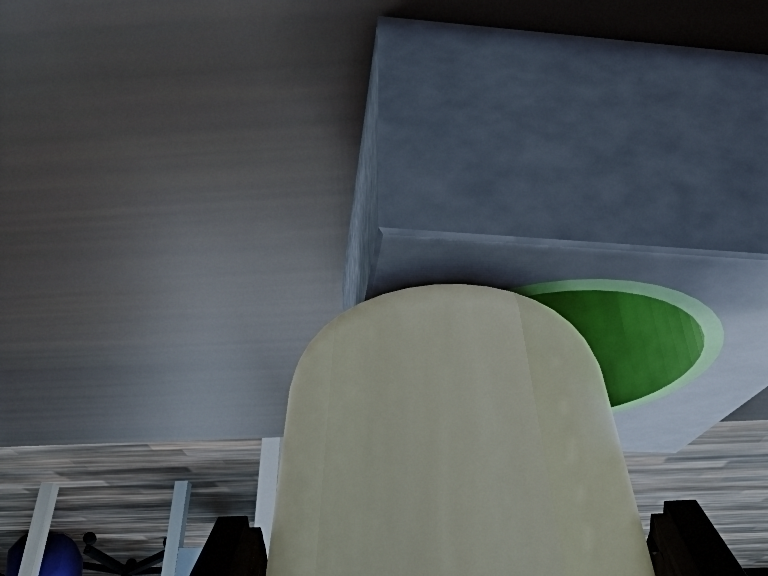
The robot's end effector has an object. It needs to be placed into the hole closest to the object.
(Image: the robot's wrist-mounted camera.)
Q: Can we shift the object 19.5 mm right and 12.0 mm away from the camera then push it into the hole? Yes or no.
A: No. Swing the object's rear end 13.5 degrees away from the camera, pivoting on its leading end. Then make that move, and guide it straight in.

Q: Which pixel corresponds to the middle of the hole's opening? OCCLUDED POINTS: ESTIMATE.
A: (554, 364)

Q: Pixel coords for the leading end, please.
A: (443, 385)

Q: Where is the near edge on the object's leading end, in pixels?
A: (422, 280)

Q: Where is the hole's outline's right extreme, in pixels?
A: (702, 352)

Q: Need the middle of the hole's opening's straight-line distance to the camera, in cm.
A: 13.6 cm

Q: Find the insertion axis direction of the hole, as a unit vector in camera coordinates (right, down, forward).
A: [-0.01, -0.85, 0.53]

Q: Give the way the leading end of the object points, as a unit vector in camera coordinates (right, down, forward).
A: [0.01, -0.70, 0.72]

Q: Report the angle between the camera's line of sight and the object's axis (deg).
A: 52.1 degrees

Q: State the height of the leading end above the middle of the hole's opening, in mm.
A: 7.9 mm

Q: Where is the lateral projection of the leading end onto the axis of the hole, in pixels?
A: (560, 404)

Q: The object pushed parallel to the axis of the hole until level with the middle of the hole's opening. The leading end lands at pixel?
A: (441, 343)
